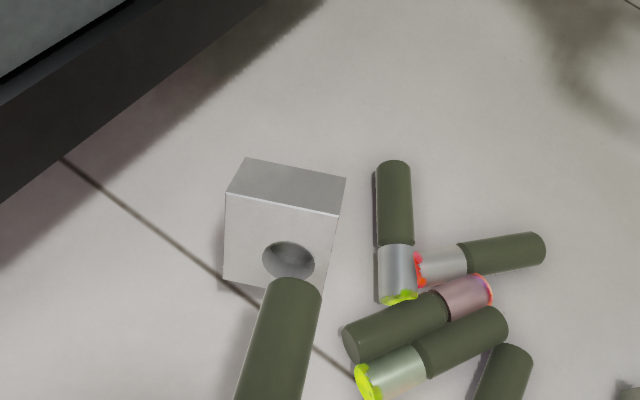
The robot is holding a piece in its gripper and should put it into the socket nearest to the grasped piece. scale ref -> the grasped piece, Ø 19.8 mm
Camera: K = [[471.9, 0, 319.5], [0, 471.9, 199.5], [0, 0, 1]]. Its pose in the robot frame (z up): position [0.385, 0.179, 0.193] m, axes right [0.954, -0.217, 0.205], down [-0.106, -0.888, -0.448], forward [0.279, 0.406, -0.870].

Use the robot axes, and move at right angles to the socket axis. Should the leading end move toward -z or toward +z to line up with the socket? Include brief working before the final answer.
Move to the right ≈ -5.4 mm, along [0.89, -0.45, 0.06]
Move further from the camera ≈ 10.0 mm, along [-0.14, -0.41, -0.90]
z: -5.4 × 0.06 + 10.0 × -0.9 = -9.3 mm
Final answer: -z
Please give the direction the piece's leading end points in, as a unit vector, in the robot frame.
[0.44, 0.88, -0.17]
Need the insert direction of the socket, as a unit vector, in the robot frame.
[0.43, 0.80, -0.43]
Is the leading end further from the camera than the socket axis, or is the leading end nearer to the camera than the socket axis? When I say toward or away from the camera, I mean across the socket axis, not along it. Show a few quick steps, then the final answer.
Leading end at (295, 290), socket at (288, 262)
Gap along the axis ≈ 23.1 mm
Pushed straight in, it lands at (306, 247)
Its miss has a component of 18.9 px nearer to the camera
Scale that way ≈ 1.88 px/mm
Offset = 18.9 / 1.88 = 10.1 mm
Final answer: Nearer
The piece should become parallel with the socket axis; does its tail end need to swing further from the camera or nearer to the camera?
Nearer
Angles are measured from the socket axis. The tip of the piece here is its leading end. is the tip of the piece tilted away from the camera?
no
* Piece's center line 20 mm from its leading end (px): (281, 344)
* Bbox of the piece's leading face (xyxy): [268, 275, 322, 304]
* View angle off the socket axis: 44°
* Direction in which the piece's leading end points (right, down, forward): [0.19, -0.76, 0.63]
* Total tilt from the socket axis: 16°
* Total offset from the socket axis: 11.4 mm
